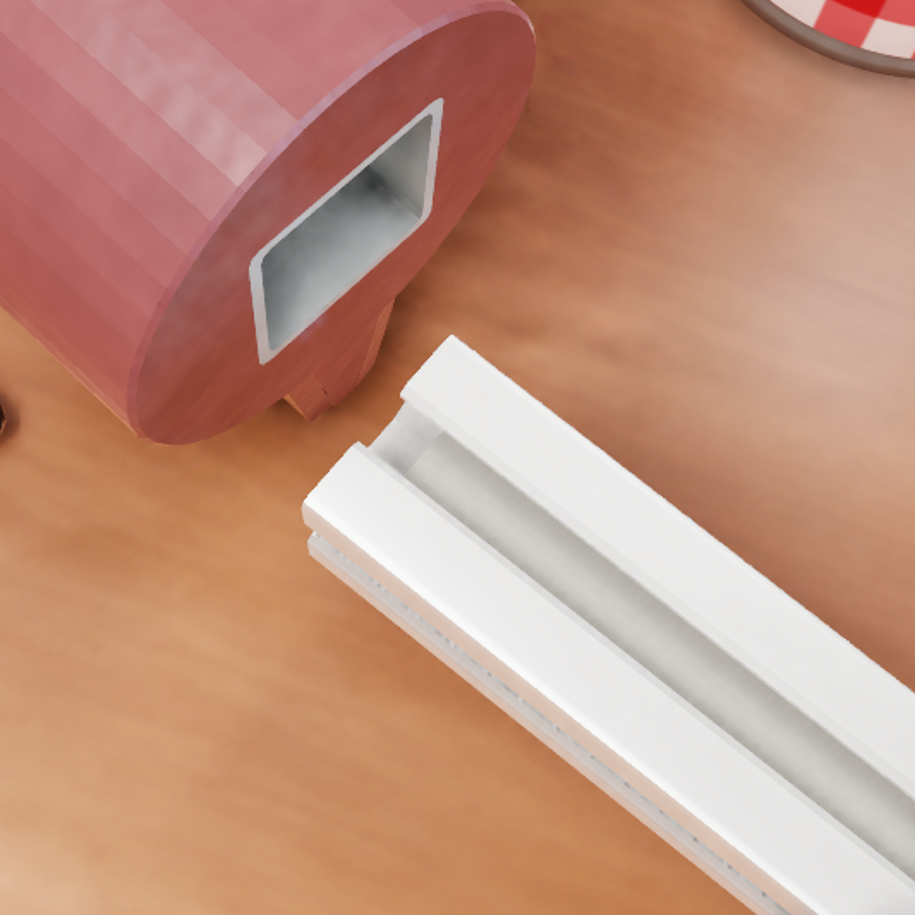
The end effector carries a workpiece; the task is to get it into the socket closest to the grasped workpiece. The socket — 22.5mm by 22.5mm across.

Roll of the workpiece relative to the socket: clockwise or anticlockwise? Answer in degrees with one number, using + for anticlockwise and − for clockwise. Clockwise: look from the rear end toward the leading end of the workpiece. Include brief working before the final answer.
Across its leading end, its midline runs from (305, 532) to (449, 368)
Matched to the socket, that would run from (305, 530) to (449, 370)
So it's rolled about 3° anticlockwise
Answer: 3

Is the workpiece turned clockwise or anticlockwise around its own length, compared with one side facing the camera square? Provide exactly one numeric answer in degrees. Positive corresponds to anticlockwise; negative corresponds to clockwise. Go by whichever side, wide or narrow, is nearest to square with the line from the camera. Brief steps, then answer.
Across its leading end, its midline runs from (305, 532) to (449, 368)
Square to the camera, that would run from (308, 536) to (448, 362)
So it's rolled about 13° clockwise
Answer: -13

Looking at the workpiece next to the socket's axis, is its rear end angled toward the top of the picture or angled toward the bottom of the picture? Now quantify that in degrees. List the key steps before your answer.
Leading end at (379, 448)
50 mm back along its center line: (798, 779)
If it were straight, that would be at (776, 811)
The difference has a component of 37.0 px toward the top of the picture
At about 10.99 px/mm, that's 37.0 / 10.99 = 3.4 mm
Its rear end leans asin(3.4 / 50) = 4° that way, so its leading end points toward the bottom of the picture
Answer: up, 4°

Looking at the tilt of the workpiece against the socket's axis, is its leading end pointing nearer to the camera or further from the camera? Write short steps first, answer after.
If it were straight, the workpiece would be seen about 77° from end-on
It's seen about 80° from end-on
Its rear end leans 80 - 77 = 3° further from the camera, so its leading end points nearer to the camera
Answer: nearer

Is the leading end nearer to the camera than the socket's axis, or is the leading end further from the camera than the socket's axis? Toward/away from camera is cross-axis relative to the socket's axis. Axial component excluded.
nearer

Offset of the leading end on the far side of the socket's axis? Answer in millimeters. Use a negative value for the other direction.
-1.5

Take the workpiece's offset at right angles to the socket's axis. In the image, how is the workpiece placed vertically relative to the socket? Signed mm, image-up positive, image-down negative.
-13.3 mm

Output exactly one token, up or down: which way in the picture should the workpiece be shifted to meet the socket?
up

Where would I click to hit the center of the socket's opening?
(348, 236)

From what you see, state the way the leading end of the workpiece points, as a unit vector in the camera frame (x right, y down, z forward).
[-0.79, -0.61, 0.11]

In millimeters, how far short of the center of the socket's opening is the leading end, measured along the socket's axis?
17.1 mm

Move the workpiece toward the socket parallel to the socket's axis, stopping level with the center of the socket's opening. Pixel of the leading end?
(252, 332)

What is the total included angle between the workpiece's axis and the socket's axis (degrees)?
5°

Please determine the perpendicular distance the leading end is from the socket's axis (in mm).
13.3 mm
